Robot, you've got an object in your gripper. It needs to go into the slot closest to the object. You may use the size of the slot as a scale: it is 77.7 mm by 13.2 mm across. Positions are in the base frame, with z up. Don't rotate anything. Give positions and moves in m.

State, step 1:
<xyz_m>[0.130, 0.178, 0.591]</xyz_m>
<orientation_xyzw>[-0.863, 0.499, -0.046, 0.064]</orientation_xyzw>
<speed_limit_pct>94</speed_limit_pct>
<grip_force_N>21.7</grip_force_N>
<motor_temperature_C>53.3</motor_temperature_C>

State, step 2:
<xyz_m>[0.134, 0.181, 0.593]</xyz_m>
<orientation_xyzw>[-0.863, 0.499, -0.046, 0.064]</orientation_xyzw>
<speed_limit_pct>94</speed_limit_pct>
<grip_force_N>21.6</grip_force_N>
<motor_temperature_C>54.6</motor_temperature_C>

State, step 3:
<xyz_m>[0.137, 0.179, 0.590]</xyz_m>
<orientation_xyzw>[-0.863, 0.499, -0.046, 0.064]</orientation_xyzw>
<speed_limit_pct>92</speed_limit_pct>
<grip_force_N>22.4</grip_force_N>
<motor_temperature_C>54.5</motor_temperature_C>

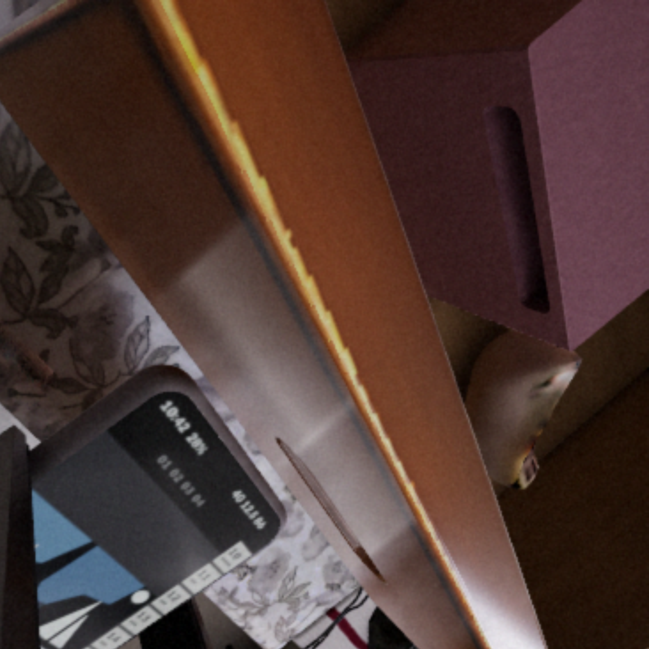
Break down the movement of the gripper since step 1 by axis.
[0.007, 0.001, -0.001]
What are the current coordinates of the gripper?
[0.137, 0.179, 0.590]
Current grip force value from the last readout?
22.4 N
